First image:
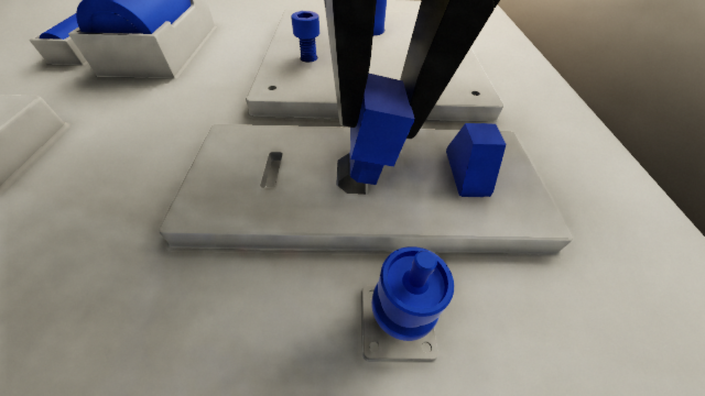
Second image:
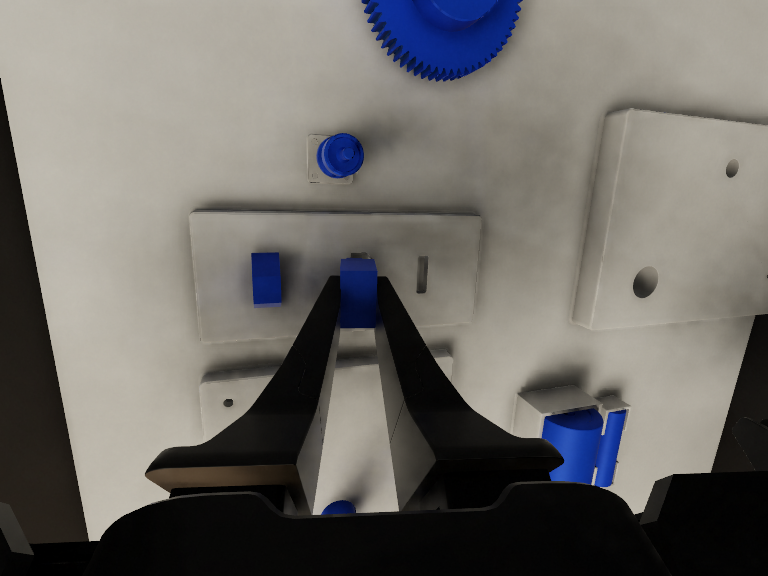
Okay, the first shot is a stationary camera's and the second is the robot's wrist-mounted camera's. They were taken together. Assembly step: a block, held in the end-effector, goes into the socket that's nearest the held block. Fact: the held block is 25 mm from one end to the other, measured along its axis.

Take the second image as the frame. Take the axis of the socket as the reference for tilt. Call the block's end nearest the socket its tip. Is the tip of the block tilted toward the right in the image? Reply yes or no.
yes
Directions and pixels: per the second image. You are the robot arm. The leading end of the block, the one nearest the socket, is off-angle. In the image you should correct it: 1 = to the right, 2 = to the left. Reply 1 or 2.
2
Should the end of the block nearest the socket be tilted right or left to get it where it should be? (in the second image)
left
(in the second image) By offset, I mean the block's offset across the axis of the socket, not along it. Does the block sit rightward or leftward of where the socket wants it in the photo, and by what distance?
Leftward, 3 mm
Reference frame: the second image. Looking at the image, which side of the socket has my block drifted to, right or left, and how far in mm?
Left, 3 mm
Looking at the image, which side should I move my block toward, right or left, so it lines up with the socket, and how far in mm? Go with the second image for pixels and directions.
Right, 3 mm
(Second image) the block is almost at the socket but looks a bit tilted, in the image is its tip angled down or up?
its tip is angled up.
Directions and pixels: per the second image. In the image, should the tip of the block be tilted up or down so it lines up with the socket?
down
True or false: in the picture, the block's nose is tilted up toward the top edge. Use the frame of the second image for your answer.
True
